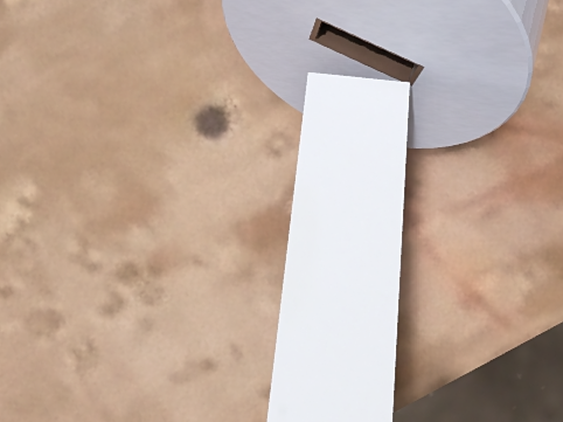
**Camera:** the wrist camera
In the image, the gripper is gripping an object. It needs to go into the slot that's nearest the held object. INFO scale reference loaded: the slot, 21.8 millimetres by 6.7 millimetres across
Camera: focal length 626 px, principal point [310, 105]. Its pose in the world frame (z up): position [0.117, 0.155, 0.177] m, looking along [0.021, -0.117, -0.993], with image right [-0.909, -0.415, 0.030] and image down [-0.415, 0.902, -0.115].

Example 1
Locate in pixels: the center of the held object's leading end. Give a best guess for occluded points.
[357, 83]
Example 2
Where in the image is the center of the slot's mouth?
[365, 52]
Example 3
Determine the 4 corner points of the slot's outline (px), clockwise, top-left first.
[321, 21], [418, 65], [407, 83], [314, 40]
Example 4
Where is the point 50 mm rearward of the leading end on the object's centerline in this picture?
[336, 334]
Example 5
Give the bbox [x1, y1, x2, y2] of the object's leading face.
[307, 72, 409, 93]
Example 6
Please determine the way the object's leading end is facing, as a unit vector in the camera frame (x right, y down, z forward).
[0.11, -0.92, 0.37]
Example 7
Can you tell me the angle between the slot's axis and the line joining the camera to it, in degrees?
50 degrees
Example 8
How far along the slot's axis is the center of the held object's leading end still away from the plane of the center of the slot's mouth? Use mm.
5 mm
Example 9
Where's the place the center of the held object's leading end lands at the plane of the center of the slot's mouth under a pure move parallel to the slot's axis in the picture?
[364, 67]
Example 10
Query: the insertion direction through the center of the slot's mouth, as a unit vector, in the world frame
[0.00, -0.89, -0.45]
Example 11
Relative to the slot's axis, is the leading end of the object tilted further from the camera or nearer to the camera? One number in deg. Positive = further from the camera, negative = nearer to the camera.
-12
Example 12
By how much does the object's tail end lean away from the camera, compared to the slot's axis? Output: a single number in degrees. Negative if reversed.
12
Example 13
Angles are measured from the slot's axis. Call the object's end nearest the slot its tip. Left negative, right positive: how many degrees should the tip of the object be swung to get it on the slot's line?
17°
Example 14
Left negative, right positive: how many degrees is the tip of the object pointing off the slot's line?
-17°
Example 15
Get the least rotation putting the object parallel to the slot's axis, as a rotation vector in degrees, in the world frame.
[11, 8, -15]
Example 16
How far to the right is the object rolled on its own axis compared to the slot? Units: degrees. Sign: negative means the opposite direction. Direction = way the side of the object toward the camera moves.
-9
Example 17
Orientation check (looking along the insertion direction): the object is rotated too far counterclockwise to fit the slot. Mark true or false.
True
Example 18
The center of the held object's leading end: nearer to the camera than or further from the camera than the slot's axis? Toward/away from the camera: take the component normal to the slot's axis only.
further
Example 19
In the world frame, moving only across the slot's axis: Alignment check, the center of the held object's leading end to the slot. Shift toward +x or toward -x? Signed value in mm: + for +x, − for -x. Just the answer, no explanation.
1
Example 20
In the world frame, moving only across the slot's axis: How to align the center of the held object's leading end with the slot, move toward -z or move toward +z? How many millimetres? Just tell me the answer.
+z, 4 mm
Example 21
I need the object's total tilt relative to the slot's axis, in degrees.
20 degrees
